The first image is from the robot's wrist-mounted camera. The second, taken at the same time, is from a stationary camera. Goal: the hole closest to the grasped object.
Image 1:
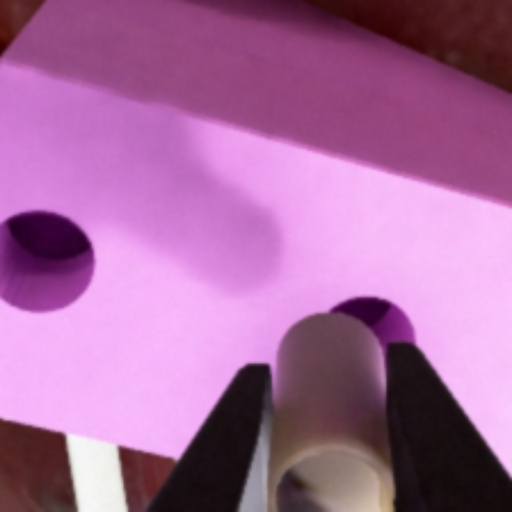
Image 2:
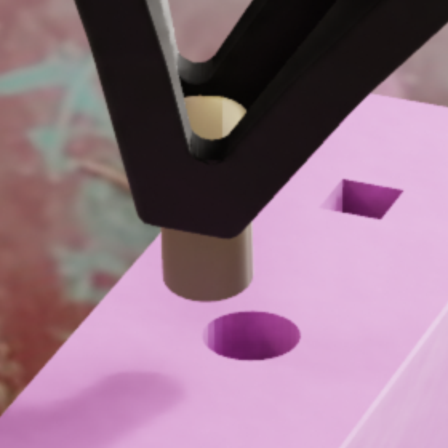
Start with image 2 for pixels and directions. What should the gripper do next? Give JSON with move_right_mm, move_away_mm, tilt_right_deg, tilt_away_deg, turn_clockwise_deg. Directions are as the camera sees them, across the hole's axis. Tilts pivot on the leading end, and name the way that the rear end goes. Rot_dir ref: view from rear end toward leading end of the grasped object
{"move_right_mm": 6.2, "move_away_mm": 5.9, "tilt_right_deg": 1, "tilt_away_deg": 6, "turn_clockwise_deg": 0}
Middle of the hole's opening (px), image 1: x=363, y=344
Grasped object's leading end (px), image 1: x=329, y=360
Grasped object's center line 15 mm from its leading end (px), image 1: x=330, y=431
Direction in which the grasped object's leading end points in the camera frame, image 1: [0.02, -0.23, 0.97]
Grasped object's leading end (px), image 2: x=208, y=275
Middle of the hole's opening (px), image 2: x=251, y=335
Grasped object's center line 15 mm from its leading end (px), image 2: x=205, y=190
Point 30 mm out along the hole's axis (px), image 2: x=250, y=155
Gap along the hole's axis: 13.4 mm
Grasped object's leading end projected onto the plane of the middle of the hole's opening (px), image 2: x=208, y=356
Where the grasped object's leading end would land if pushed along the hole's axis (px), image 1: x=317, y=308
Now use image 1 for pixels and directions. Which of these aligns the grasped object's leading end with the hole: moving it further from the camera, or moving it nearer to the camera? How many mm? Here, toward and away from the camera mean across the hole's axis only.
7.1 mm further
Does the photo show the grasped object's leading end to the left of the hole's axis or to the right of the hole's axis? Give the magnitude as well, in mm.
4.8 mm left
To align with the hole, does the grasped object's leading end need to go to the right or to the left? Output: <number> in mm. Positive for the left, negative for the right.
-4.8
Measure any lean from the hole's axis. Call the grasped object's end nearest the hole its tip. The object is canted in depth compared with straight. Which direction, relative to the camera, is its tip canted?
Away from the camera
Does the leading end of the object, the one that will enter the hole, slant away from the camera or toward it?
away
